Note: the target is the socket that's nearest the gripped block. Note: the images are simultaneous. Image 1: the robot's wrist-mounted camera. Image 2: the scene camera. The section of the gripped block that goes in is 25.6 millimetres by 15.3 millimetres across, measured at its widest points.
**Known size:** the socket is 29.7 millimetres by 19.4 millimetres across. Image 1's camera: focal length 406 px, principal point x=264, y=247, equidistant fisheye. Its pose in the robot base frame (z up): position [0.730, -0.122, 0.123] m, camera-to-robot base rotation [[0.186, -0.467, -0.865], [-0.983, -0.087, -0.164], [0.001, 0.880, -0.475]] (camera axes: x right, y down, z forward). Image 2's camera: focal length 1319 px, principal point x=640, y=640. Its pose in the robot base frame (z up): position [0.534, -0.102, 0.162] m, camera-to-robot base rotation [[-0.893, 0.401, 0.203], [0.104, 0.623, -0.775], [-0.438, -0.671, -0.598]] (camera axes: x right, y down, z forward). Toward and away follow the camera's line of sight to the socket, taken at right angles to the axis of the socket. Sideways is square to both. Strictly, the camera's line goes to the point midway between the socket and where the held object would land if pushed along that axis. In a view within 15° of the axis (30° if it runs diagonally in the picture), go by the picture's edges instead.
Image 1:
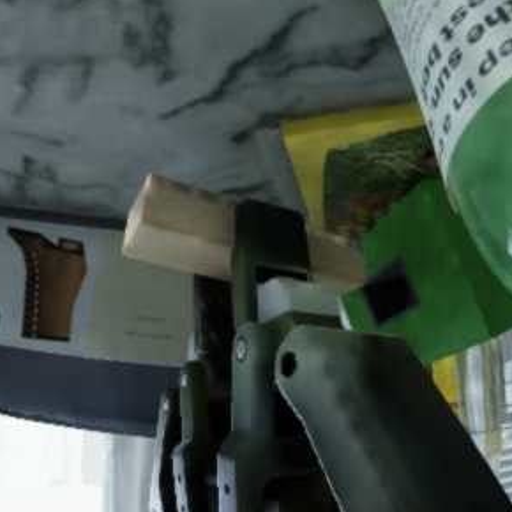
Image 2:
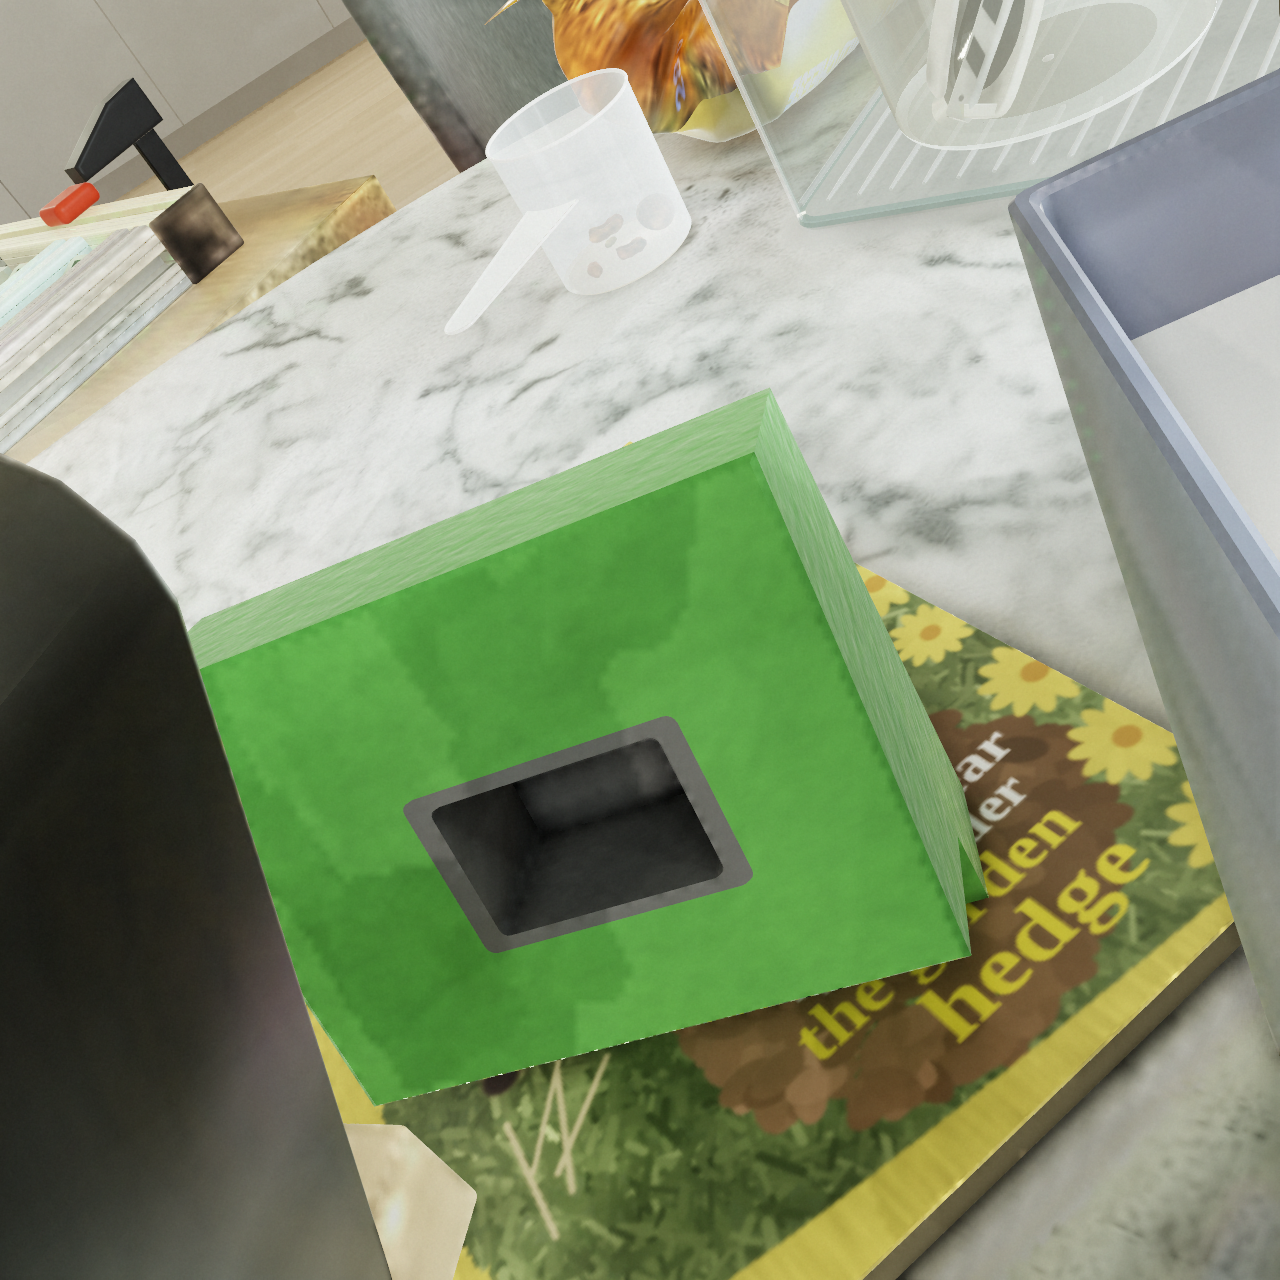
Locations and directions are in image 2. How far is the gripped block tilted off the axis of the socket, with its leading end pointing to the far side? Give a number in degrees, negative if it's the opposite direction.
-21

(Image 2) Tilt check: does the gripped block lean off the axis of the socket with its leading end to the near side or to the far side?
Near side

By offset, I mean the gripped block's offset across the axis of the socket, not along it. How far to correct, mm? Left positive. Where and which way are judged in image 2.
-11.0 mm

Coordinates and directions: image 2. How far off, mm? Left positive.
11.0 mm

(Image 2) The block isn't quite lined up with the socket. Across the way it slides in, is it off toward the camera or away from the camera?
away

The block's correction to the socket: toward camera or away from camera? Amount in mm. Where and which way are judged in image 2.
Toward camera, 20.2 mm.

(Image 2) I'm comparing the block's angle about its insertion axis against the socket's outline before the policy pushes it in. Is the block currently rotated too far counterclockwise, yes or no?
No.

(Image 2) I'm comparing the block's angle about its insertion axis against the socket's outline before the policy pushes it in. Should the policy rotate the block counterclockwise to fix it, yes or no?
Yes.
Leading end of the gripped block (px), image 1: x=342, y=274
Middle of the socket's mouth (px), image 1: x=387, y=294
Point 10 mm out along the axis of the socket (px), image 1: x=370, y=299
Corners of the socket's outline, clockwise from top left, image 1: x=362, y=287, x=397, y=260, x=415, y=302, x=377, y=324
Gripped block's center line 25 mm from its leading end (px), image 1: x=283, y=259
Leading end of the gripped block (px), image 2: x=338, y=1154
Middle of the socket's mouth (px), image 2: x=576, y=842
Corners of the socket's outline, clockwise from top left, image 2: x=427, y=810, x=657, y=735, x=726, y=874, x=502, y=939
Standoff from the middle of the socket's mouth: 34.6 mm
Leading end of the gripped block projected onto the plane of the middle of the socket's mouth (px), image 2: x=439, y=934
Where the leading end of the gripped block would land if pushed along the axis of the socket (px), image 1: x=410, y=259

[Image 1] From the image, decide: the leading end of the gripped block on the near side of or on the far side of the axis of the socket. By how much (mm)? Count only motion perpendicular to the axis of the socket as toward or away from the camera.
19.8 mm to the near side

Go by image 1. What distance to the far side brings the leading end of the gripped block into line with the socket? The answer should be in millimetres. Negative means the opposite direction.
+19.8
